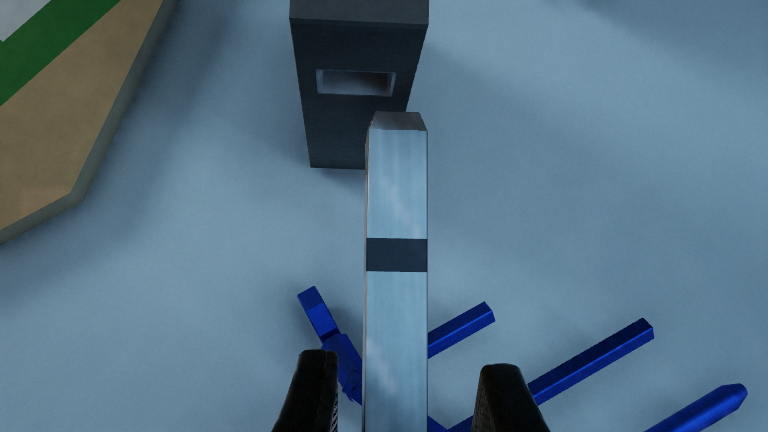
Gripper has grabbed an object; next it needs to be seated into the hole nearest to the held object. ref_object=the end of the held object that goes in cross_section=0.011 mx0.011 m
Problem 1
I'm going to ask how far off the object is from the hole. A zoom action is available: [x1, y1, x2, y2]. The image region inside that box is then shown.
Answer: [180, 10, 480, 310]
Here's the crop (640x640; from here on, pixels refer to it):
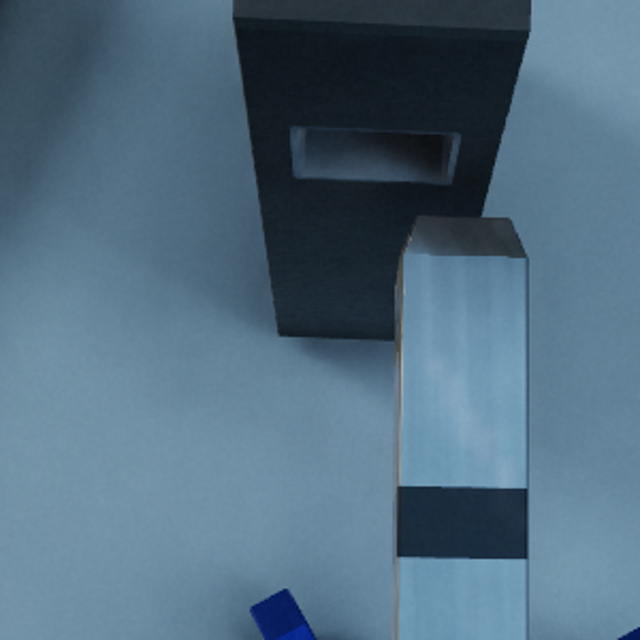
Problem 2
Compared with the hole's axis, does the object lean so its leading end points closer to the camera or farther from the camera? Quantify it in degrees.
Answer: Farther, 1°
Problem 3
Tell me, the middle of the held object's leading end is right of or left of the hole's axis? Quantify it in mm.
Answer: Right, 7.6 mm
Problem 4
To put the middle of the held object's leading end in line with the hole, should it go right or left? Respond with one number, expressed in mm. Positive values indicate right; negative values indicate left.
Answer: -7.6
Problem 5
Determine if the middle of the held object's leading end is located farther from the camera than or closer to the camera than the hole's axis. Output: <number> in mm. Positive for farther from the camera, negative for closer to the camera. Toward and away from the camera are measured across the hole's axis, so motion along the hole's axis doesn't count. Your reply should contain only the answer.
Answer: +8.3
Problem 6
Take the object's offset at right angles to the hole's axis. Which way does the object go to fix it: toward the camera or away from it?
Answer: Toward the camera, 8.3 mm.
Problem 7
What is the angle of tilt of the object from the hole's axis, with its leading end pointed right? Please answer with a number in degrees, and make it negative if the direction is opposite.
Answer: -1
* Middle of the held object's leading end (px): (460, 229)
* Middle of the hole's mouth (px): (374, 156)
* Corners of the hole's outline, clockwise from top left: (296, 128), (454, 135), (445, 183), (300, 176)
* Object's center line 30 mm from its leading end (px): (457, 566)
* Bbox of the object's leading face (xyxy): [405, 212, 517, 245]
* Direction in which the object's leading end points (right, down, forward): [0.01, -0.98, 0.18]
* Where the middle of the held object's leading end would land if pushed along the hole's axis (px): (461, 189)
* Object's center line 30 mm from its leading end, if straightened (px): (451, 566)
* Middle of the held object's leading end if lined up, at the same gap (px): (372, 198)
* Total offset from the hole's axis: 11.3 mm
